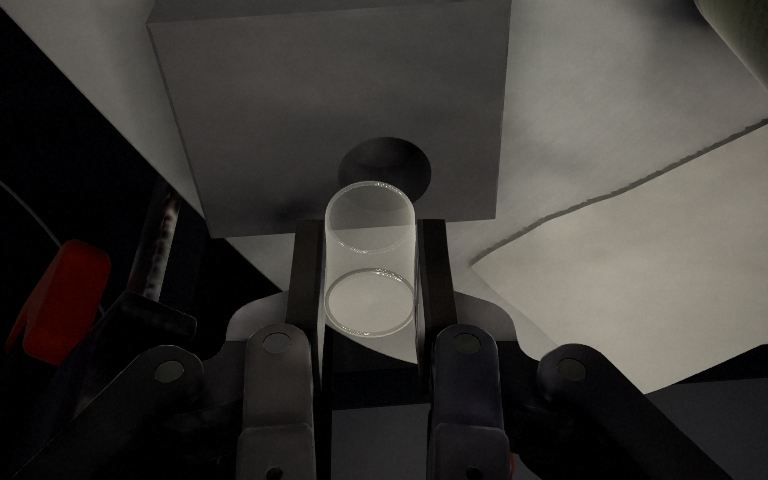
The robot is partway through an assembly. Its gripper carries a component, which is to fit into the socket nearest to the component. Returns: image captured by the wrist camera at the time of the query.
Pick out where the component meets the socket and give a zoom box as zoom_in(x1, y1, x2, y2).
zoom_in(160, 110, 490, 440)
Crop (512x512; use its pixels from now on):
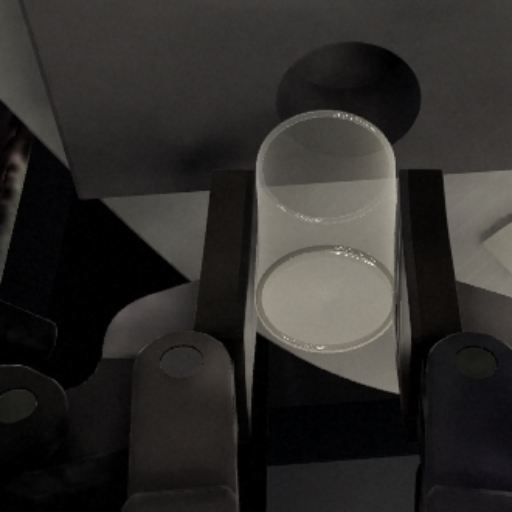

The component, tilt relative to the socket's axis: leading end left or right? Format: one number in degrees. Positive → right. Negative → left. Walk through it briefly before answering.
Leading end at [325, 167]
30 mm back along its center line: [327, 285]
If it were straight, that would be at [331, 296]
The difference has a component of 3.0 px left
At about 6.56 px/mm, that's 3.0 / 6.56 = 0.5 mm
Its back end leans asin(0.5 / 30) = 1° that way, so its leading end points right
Final answer: 1

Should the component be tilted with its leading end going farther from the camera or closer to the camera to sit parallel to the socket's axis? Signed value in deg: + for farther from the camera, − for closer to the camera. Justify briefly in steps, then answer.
Leading end at [325, 167]
30 mm back along its center line: [327, 285]
If it were straight, that would be at [331, 296]
The difference has a component of 11.1 px closer to the camera
At about 4.42 px/mm, that's 11.1 / 4.42 = 2.5 mm
Its back end leans asin(2.5 / 30) = 5° that way, so its leading end points farther from the camera
Final answer: -5

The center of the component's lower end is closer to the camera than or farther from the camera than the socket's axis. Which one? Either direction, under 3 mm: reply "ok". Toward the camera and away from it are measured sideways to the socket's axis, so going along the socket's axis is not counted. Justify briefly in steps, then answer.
Leading end at [325, 167], socket at [348, 102]
Gap along the axis ≈ 6.7 mm
Pushed straight in, it lands at [324, 142]
Its miss has a component of 38.9 px farther from the camera
Scale that way ≈ 4.45 px/mm
Offset = 38.9 / 4.45 = 8.7 mm
Final answer: Farther
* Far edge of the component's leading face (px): [329, 221]
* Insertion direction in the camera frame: [-0.04, -0.68, 0.73]
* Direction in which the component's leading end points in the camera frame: [-0.03, -0.62, 0.78]
